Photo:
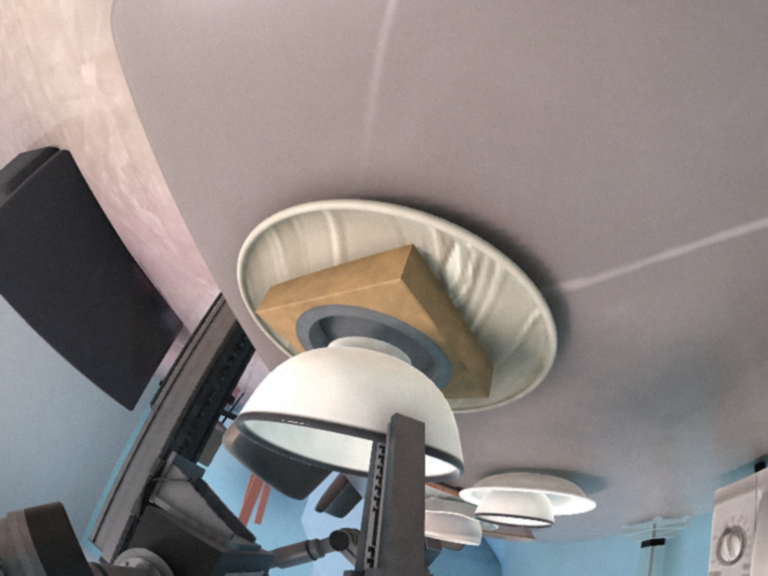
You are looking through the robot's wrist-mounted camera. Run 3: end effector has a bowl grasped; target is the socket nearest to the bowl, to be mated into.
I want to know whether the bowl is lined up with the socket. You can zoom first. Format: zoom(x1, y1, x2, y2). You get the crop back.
zoom(260, 270, 510, 520)
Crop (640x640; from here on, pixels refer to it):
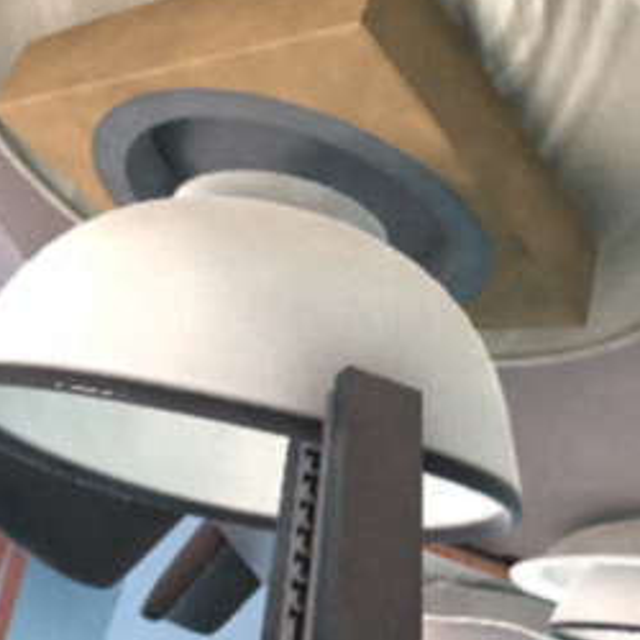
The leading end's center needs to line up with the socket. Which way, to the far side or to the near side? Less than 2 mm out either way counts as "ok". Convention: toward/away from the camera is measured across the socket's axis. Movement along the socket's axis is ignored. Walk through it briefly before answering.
Leading end at (279, 225), socket at (284, 224)
Gap along the axis ≈ 5.9 mm
Pushed straight in, it lands at (287, 203)
Its miss has a component of 21.6 px to the near side
Scale that way ≈ 2.03 px/mm
Offset = 21.6 / 2.03 = 10.6 mm
Answer: Far side
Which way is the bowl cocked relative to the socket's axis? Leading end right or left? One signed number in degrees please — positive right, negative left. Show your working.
Leading end at (279, 225)
50 mm back along its center line: (231, 443)
If it were straight, that would be at (200, 433)
The difference has a component of 32.4 px right
At about 5.09 px/mm, that's 32.4 / 5.09 = 6.4 mm
Its tail end leans asin(6.4 / 50) = 7° that way, so its leading end points left
Answer: -7
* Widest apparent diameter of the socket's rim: 344 px
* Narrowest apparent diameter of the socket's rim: 159 px
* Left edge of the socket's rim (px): (124, 163)
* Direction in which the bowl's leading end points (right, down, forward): [0.17, -0.78, 0.61]
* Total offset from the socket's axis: 10.7 mm
